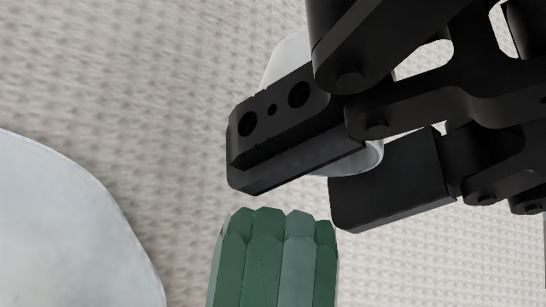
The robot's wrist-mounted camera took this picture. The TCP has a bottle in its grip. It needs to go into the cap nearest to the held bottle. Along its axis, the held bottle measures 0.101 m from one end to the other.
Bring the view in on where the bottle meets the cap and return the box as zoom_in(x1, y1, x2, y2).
zoom_in(170, 17, 460, 307)
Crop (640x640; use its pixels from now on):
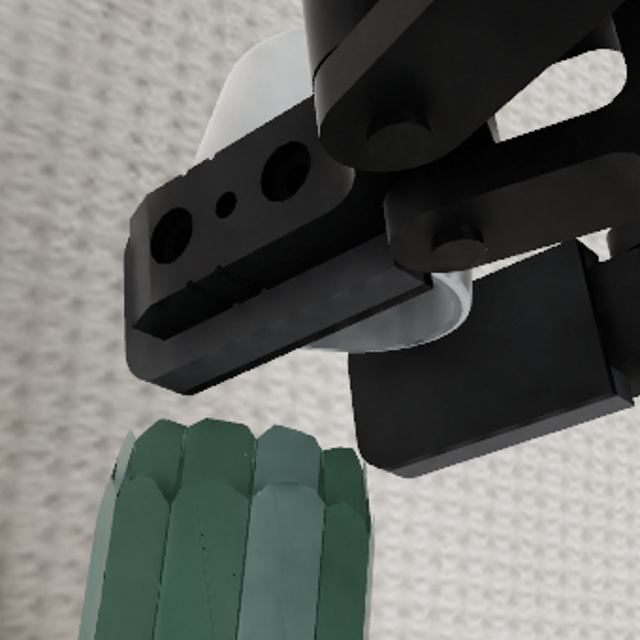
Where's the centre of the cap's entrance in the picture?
(319, 303)
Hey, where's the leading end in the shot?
(245, 453)
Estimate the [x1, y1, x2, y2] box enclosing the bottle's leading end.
[122, 414, 367, 486]
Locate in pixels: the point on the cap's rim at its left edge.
(186, 291)
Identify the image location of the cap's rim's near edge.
(327, 250)
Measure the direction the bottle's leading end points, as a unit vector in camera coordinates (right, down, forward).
[0.11, -0.92, 0.38]
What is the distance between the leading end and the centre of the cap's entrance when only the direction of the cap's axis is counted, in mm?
21 mm
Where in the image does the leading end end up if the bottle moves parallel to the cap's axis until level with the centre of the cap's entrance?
(262, 291)
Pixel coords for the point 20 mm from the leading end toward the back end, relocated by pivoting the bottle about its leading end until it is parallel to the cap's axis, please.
(227, 621)
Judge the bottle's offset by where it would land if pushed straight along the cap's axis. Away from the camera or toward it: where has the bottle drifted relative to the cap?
Toward it
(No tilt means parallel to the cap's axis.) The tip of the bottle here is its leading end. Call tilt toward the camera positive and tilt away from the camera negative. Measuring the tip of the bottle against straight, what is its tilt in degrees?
-2°
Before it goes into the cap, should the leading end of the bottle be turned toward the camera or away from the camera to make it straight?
toward
